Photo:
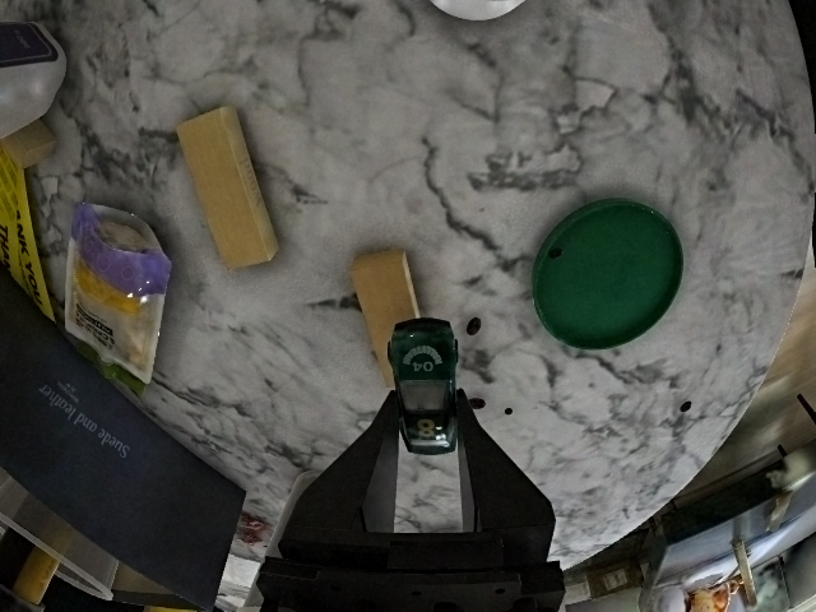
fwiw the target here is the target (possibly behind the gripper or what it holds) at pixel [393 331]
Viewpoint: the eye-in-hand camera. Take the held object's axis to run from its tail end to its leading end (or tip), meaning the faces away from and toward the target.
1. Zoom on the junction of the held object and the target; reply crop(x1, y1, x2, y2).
crop(290, 160, 580, 450)
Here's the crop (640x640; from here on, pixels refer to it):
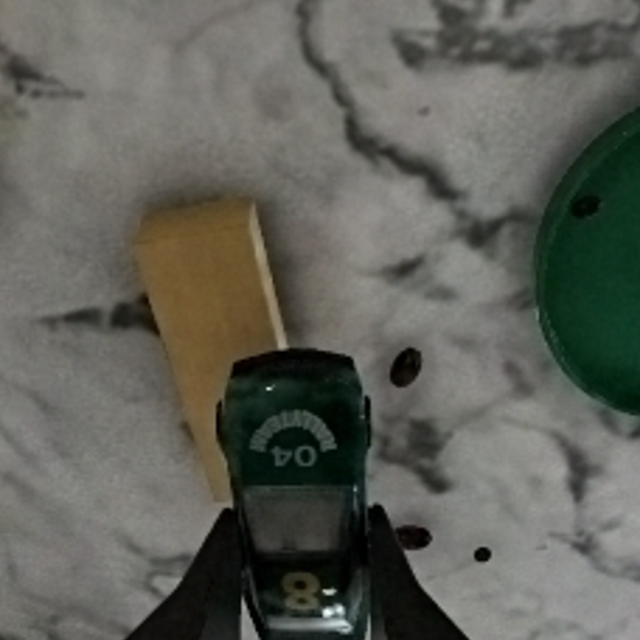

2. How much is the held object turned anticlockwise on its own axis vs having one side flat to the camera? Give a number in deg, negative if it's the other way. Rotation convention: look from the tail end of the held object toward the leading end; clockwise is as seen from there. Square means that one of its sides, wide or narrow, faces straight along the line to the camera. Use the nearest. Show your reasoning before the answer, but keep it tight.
Across its leading end, its midline runs from (231, 482) to (372, 476)
Square to the camera, that would run from (231, 477) to (372, 481)
So it's rolled about 5° anticlockwise
Final answer: 5

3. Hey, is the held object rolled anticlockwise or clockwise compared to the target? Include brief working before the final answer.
Across its leading end, its midline runs from (231, 482) to (372, 476)
Matched to the target, that would run from (232, 488) to (371, 470)
So it's rolled about 6° clockwise
Final answer: clockwise

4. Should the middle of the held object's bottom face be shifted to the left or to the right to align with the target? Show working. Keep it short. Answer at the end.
Leading end at (301, 479), target at (229, 379)
Gap along the axis ≈ 30.9 mm
Pushed straight on, it lands at (301, 387)
Its miss has a component of 72.6 px to the right
Scale that way ≈ 4.45 px/mm
Offset = 72.6 / 4.45 = 16.3 mm
Final answer: left

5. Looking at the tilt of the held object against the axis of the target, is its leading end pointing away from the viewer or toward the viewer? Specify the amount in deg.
0 degrees

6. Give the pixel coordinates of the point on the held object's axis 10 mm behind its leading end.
(300, 514)

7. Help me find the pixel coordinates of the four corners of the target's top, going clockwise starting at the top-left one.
(128, 243), (249, 221), (314, 492), (213, 505)

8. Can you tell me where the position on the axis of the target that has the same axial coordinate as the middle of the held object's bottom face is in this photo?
(219, 471)
